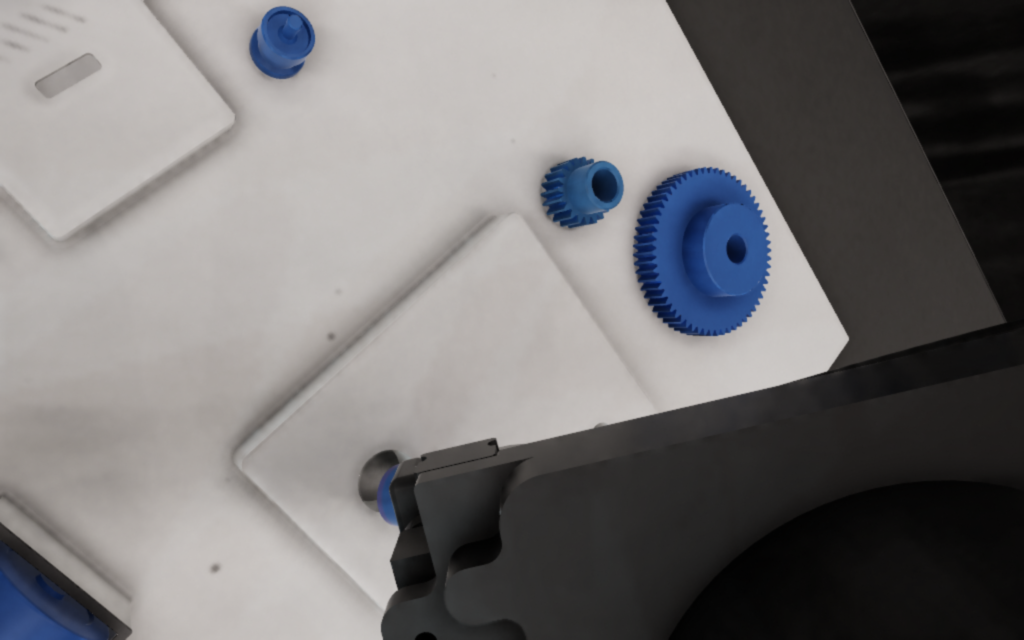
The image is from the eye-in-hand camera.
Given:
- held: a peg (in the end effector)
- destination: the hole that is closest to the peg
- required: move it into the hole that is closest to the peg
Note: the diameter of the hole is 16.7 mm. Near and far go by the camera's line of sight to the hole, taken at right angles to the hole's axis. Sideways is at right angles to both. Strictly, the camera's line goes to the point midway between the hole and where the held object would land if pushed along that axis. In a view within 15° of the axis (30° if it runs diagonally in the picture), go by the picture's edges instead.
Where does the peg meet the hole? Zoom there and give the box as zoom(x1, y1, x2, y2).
zoom(320, 420, 460, 560)
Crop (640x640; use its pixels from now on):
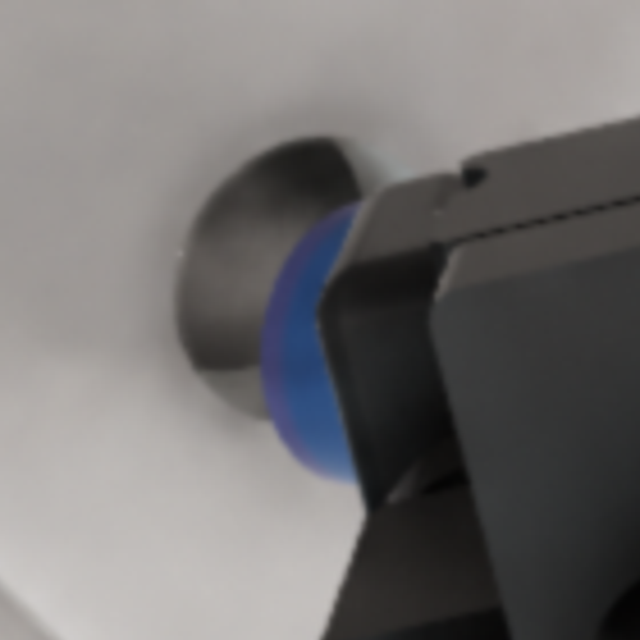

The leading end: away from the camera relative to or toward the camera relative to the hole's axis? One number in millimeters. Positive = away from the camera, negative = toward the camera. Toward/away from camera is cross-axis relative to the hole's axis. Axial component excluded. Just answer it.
+2.0

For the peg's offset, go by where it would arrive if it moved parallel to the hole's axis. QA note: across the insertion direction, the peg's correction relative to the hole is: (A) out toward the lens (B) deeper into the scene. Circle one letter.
A

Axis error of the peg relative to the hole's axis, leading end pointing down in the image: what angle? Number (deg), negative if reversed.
+16

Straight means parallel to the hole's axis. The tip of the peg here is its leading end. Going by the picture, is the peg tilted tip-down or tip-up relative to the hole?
tip-down

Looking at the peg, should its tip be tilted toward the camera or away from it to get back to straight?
away
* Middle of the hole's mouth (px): (314,280)
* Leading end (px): (361,341)
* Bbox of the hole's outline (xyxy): [178, 140, 445, 422]
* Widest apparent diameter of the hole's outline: 295 px
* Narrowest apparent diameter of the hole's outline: 257 px
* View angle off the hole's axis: 24°
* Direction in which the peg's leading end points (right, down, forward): [-0.78, 0.10, 0.62]
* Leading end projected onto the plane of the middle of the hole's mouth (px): (326,320)
